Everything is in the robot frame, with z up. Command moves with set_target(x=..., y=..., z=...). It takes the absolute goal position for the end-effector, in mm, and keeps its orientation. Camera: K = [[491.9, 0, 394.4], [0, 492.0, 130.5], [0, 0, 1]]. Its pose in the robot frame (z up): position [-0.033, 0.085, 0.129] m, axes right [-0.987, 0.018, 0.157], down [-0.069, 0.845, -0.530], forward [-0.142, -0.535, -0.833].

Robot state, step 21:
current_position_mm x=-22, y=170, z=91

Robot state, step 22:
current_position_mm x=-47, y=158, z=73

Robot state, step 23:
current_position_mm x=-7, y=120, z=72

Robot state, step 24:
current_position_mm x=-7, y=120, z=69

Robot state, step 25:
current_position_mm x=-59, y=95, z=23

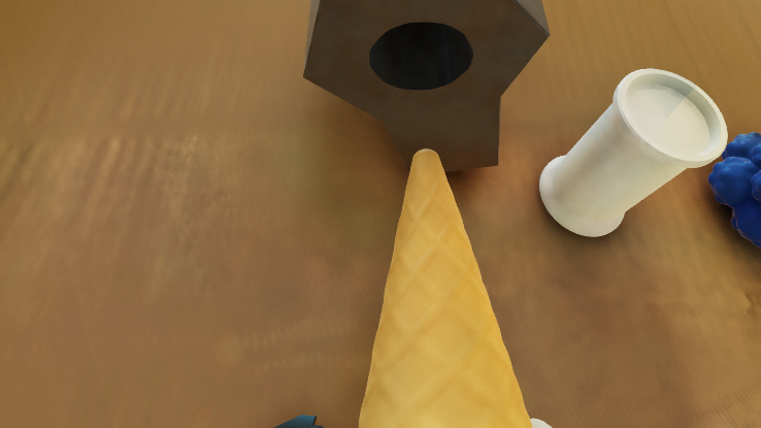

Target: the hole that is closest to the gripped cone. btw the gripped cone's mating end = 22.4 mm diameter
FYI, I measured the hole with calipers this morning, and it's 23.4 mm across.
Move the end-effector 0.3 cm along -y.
set_target(x=-59, y=92, z=23)

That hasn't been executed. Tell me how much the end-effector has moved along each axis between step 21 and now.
x=-37, y=-75, z=-68
